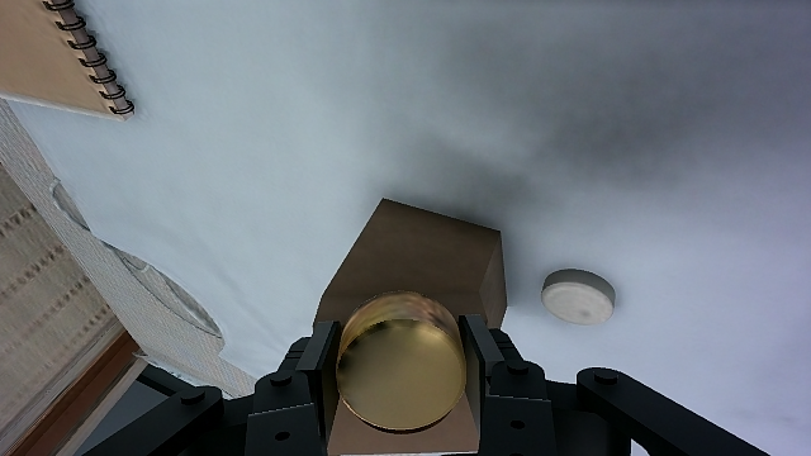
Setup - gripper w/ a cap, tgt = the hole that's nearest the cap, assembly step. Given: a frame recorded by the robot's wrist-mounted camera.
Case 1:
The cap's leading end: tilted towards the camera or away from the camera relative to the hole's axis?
away
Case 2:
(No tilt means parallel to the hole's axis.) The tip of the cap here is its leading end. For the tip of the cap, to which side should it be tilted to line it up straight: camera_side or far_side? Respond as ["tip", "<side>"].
["tip", "camera_side"]
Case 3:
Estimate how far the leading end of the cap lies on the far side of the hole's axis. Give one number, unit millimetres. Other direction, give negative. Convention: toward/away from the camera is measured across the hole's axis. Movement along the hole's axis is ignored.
-25.2
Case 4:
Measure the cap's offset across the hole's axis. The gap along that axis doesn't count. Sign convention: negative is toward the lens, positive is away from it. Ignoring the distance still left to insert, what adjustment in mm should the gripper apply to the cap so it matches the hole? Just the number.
25.2
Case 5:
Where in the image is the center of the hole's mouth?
(401, 391)
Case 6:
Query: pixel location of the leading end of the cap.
(400, 344)
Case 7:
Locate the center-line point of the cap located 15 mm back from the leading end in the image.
(401, 371)
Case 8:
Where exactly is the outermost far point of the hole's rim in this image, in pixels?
(401, 434)
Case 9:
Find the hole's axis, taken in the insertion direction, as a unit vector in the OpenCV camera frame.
[-0.01, -0.37, 0.93]
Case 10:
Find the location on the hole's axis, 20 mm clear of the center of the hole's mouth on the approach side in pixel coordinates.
(401, 434)
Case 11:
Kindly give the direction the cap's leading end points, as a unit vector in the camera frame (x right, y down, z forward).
[-0.02, -0.33, 0.94]
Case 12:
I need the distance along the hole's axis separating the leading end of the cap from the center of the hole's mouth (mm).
5.5 mm
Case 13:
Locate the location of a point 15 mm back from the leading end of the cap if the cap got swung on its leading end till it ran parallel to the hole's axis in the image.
(400, 373)
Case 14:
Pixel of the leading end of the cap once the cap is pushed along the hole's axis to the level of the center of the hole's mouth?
(400, 334)
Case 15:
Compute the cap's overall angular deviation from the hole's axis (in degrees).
3°
